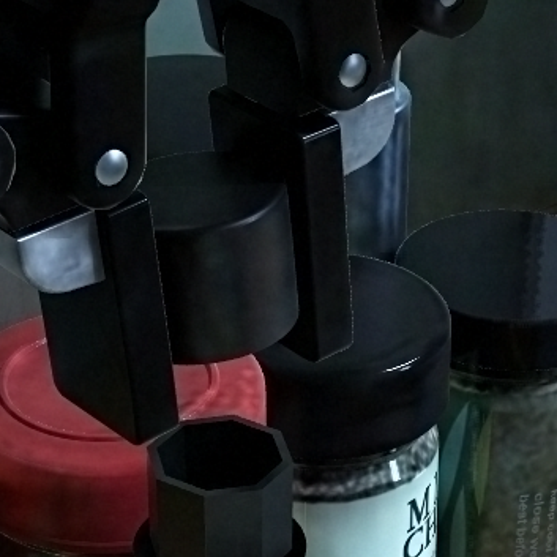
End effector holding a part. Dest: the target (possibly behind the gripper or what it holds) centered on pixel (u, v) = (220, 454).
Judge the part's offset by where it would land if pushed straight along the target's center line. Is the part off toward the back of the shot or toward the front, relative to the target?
Toward the back

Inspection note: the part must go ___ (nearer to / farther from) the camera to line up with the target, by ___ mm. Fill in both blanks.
Nearer to, 1.2 mm

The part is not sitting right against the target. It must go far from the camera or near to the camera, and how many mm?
Near to the camera, by 1.2 mm.

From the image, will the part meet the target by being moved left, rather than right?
No

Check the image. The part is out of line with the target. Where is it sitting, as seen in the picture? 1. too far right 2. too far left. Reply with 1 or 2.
2

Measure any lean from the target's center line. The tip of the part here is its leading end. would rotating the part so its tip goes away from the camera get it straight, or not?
yes

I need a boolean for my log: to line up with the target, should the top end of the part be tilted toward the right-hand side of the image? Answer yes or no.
yes

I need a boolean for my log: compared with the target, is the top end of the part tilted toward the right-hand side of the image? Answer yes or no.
no

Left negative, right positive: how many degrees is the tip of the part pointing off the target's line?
7°
